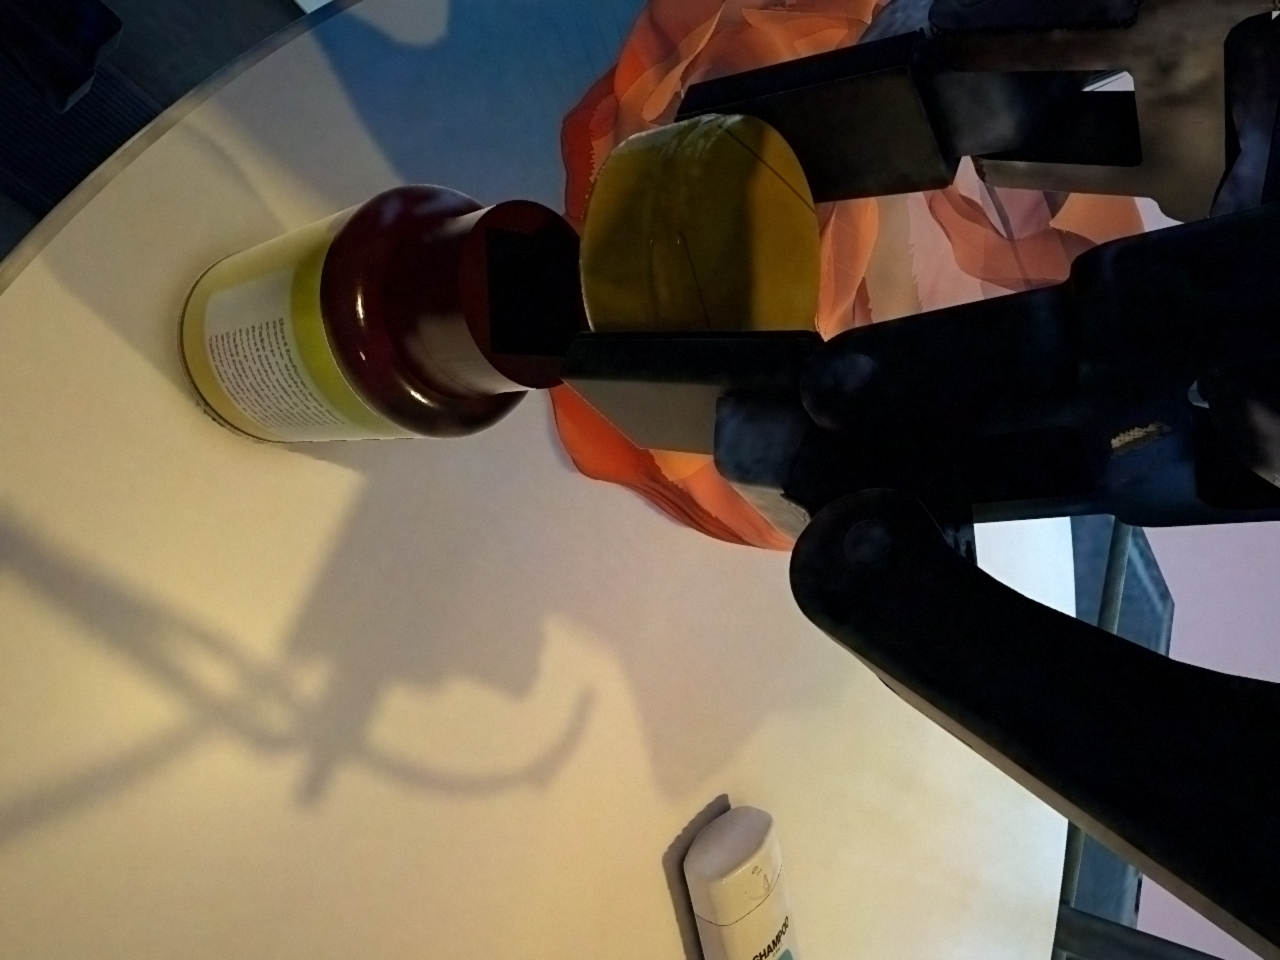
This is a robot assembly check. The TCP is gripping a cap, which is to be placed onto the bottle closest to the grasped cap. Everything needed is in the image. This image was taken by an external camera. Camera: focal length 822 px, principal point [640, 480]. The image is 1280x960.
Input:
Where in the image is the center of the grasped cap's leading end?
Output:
[668, 271]

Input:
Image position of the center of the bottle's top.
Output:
[536, 296]

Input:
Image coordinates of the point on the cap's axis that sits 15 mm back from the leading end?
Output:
[753, 264]

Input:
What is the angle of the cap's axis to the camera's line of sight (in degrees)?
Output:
53°

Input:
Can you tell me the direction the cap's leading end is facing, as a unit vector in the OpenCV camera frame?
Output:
[-0.78, -0.10, 0.62]

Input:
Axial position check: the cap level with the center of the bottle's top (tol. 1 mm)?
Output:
no

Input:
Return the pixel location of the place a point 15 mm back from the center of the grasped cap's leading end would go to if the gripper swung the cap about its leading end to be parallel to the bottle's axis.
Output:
[750, 254]

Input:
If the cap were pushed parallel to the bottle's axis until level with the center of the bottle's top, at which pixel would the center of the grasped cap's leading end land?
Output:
[538, 297]

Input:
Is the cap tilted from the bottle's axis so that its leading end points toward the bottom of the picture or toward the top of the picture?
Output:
up

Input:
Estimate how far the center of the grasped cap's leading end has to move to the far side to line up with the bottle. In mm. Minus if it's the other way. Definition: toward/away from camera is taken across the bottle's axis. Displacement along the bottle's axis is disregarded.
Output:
0

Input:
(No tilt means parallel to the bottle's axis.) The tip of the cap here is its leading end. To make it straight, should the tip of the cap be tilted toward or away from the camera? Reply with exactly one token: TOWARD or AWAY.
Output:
AWAY
